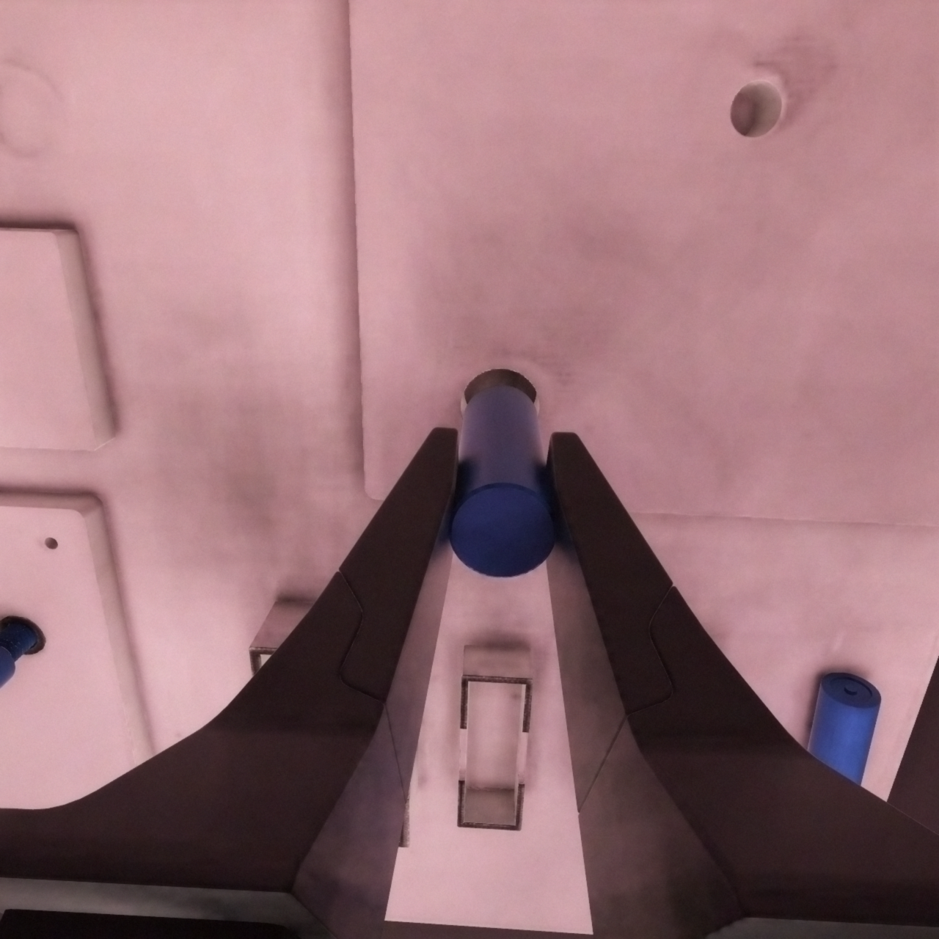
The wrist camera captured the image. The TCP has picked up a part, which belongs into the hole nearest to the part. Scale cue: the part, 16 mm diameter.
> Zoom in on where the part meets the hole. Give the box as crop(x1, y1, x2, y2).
crop(360, 290, 610, 540)
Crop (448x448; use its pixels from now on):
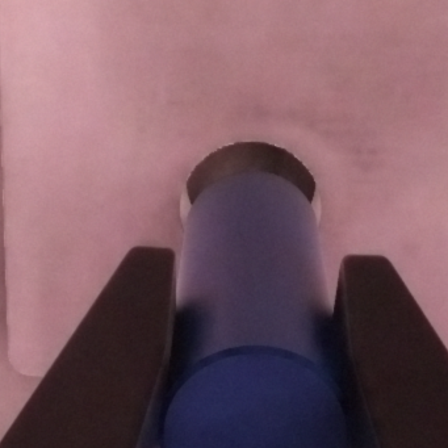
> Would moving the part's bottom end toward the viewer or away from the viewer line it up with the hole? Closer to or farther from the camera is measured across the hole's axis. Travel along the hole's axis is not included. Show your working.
Leading end at (251, 233), hole at (250, 211)
Gap along the axis ≈ 3.3 mm
Pushed straight in, it lands at (251, 225)
Its miss has a component of 14.1 px away from the viewer
Scale that way ≈ 7.84 px/mm
Offset = 14.1 / 7.84 = 1.8 mm
Answer: toward
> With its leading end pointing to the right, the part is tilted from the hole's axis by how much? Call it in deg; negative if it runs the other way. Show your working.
Leading end at (251, 233)
50 mm back along its center line: (254, 435)
If it were straight, that would be at (249, 420)
The difference has a component of 6.0 px to the right
At about 12.26 px/mm, that's 6.0 / 12.26 = 0.5 mm
Its back end leans asin(0.5 / 50) = 1° that way, so its leading end points to the left
Answer: -1
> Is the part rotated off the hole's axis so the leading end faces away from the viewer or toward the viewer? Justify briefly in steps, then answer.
Leading end at (251, 233)
50 mm back along its center line: (254, 435)
If it were straight, that would be at (249, 420)
The difference has a component of 15.3 px away from the viewer
At about 10.95 px/mm, that's 15.3 / 10.95 = 1.4 mm
Its back end leans asin(1.4 / 50) = 2° that way, so its leading end points toward the viewer
Answer: toward
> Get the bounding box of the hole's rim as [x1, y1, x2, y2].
[180, 141, 321, 277]
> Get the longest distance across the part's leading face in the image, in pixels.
133 px
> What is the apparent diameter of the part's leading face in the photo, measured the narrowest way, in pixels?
125 px
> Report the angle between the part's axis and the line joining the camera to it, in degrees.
19°
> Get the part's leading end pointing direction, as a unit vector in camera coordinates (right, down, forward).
[0.04, -0.40, 0.92]
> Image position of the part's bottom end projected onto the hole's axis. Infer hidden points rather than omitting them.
(250, 219)
